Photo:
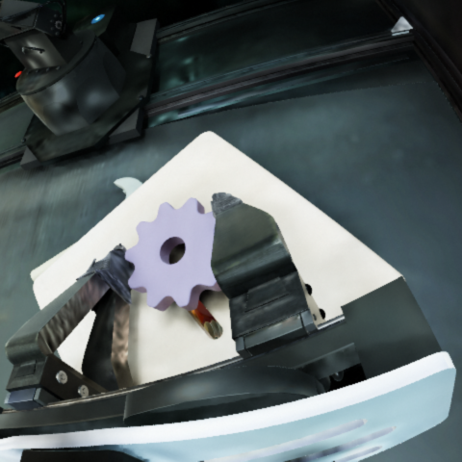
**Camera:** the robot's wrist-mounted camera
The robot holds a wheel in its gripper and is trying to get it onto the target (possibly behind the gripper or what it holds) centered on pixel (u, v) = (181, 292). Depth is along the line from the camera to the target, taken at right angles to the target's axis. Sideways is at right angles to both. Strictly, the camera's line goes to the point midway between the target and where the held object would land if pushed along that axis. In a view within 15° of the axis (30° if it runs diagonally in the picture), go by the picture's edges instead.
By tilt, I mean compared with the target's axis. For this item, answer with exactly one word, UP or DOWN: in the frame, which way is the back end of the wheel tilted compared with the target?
DOWN
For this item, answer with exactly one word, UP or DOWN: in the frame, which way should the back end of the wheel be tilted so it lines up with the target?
UP
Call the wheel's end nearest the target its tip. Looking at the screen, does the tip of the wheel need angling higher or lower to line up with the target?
Lower
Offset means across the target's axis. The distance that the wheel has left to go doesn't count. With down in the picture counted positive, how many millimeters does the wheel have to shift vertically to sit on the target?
13 mm
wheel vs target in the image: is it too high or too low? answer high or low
high
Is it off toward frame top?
Yes
